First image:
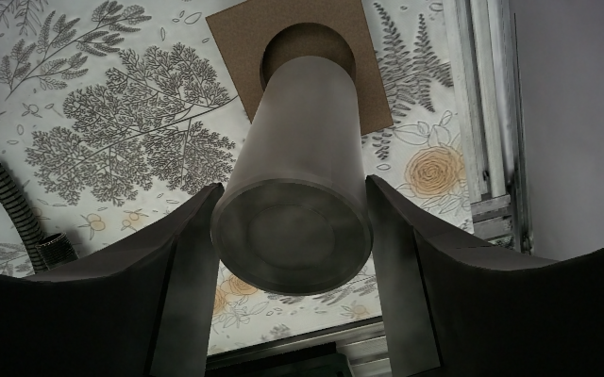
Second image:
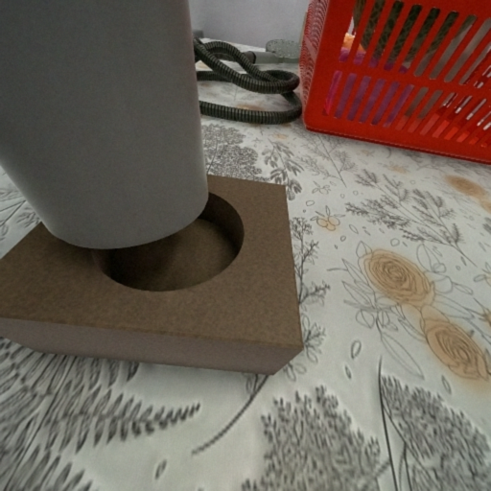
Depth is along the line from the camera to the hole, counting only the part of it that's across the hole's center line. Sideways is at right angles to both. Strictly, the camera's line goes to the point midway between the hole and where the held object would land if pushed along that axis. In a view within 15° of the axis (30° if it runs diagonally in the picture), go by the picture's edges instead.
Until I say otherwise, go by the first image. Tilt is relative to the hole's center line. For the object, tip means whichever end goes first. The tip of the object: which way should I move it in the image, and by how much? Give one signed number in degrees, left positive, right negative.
4.8°
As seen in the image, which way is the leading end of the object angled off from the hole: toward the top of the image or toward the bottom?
top
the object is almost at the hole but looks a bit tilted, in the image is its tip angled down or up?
its tip is angled up.
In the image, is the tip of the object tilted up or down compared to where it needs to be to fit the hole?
up
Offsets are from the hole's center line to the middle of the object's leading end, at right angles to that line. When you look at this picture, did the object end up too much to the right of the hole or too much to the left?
right
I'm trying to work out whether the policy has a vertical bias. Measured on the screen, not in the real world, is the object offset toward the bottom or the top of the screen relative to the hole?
Bottom
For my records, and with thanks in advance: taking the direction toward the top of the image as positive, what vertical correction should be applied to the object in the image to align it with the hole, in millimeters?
+13 mm
